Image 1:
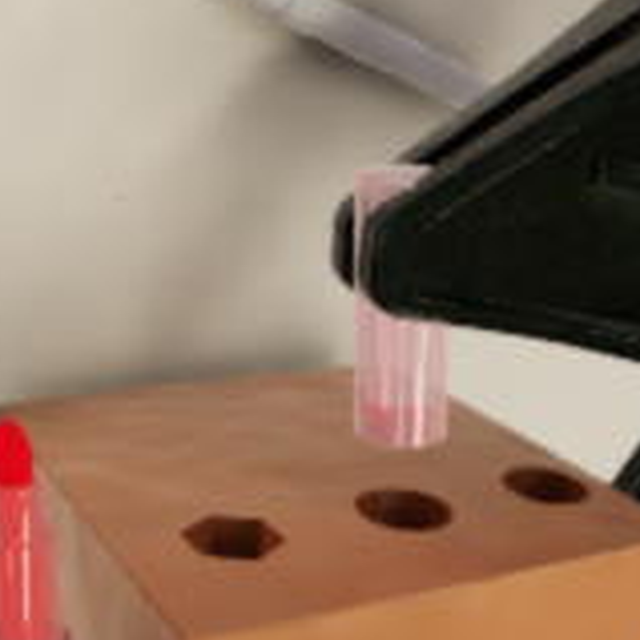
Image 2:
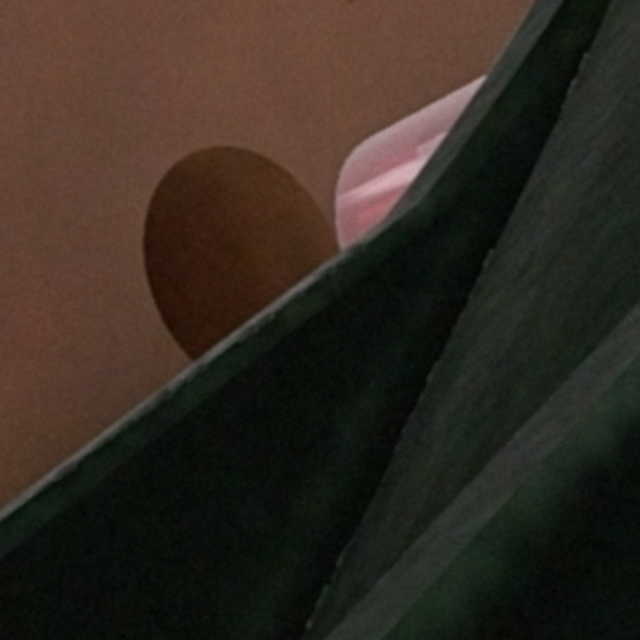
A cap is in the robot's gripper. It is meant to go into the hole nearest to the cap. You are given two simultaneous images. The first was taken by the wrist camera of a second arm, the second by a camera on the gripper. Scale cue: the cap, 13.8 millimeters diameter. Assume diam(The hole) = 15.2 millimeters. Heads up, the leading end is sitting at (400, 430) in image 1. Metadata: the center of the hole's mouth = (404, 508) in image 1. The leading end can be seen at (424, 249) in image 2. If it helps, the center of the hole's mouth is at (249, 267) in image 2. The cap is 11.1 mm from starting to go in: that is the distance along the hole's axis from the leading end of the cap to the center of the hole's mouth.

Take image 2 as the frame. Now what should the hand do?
Swing the cap's back end 3° down in the image and 4° closer to the camera, pivoting on its leading end. Move the cap 3 mm up in the image and 3 mm closer to the camera. Then guide it straight in.
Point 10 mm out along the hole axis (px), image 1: (411, 446)
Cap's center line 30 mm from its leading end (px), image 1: (400, 232)
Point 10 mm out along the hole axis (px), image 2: (361, 219)
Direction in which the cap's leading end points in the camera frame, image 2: [-0.69, 0.38, 0.62]
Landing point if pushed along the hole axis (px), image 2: (296, 300)
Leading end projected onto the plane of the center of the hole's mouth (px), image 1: (392, 498)
